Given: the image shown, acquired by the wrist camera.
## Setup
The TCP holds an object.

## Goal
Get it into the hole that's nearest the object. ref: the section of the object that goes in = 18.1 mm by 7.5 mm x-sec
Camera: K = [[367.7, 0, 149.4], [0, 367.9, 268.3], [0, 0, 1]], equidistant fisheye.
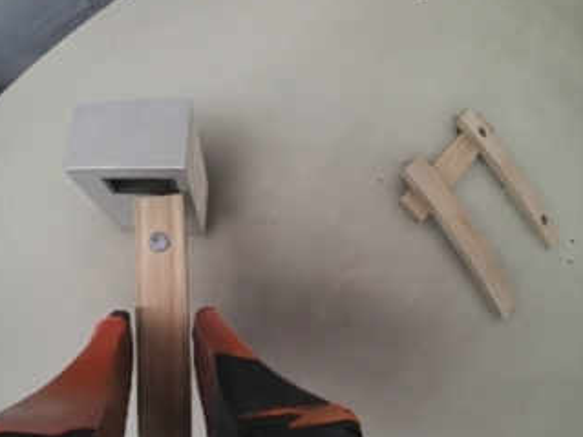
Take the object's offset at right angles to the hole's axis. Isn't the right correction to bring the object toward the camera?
No
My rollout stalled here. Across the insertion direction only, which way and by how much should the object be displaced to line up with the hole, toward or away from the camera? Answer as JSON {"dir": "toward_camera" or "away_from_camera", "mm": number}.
{"dir": "away_from_camera", "mm": 4}
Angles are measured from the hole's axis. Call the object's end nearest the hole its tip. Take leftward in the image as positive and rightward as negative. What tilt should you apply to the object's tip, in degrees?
-8°
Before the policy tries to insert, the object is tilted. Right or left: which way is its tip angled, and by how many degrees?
Left, 8 degrees
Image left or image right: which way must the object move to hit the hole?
Image left
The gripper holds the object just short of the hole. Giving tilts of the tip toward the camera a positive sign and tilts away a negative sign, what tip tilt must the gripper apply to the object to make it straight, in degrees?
+2°
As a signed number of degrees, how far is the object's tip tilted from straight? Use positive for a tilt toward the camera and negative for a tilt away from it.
-2°
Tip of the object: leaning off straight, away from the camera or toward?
Away
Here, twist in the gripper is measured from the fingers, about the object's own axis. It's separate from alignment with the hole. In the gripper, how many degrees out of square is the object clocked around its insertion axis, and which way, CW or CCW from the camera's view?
10° CCW
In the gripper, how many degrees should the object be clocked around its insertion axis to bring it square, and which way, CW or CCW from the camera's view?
10° CW
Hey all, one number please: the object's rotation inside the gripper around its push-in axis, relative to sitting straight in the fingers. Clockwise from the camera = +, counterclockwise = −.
-10°
